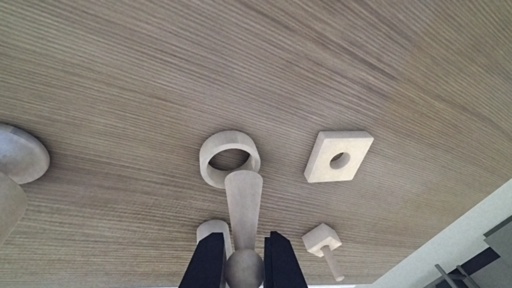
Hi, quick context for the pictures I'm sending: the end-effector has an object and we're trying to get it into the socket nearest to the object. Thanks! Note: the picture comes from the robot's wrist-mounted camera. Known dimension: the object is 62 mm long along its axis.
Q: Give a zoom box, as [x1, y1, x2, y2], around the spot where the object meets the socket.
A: [100, 48, 340, 288]
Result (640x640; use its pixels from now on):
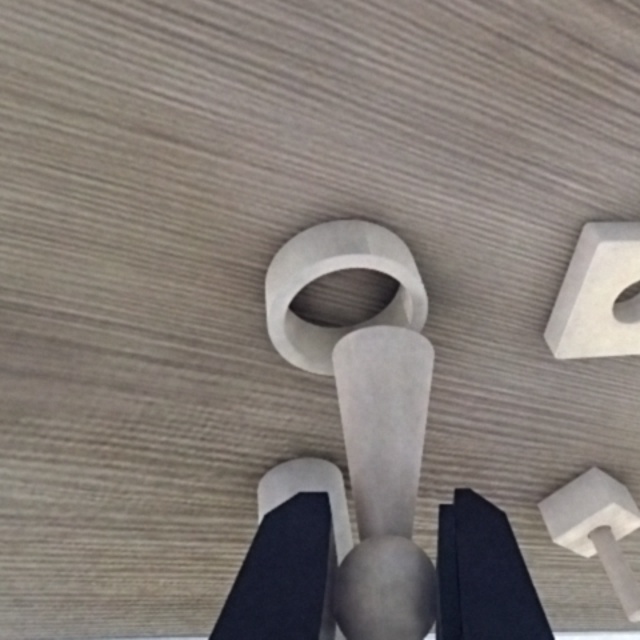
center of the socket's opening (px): [350, 320]
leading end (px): [383, 354]
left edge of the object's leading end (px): [333, 358]
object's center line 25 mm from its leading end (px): [384, 453]
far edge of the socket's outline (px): [361, 363]
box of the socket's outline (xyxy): [284, 268, 413, 366]
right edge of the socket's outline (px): [412, 304]
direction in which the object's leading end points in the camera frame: [-0.04, -0.73, 0.68]
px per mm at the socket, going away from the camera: 2.9
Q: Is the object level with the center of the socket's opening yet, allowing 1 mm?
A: no
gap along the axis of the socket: 13.8 mm
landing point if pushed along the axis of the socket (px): [373, 316]
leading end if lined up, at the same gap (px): [358, 358]
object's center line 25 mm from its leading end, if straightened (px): [405, 439]
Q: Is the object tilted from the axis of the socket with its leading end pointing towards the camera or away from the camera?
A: towards
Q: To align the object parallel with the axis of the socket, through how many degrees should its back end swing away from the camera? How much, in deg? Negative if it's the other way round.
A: -9
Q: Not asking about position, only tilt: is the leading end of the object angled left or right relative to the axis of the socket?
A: right
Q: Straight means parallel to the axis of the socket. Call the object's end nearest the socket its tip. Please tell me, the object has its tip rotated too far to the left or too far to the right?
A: Too far to the right.
